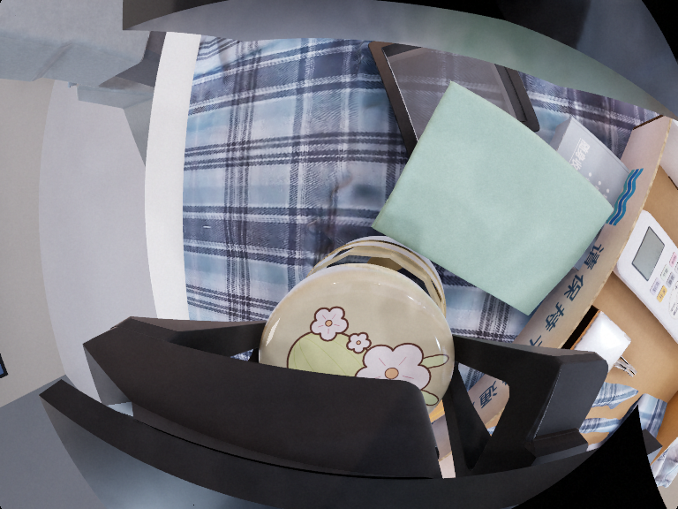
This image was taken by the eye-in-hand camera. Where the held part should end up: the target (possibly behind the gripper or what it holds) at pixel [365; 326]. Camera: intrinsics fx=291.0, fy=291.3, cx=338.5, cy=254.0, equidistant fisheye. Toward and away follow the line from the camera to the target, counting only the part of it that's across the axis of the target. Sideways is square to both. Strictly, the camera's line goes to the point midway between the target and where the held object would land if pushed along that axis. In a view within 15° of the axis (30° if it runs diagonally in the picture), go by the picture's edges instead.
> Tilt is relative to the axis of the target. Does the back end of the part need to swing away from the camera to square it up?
Yes

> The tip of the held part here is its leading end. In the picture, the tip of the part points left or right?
left

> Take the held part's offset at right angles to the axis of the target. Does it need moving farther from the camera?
No.
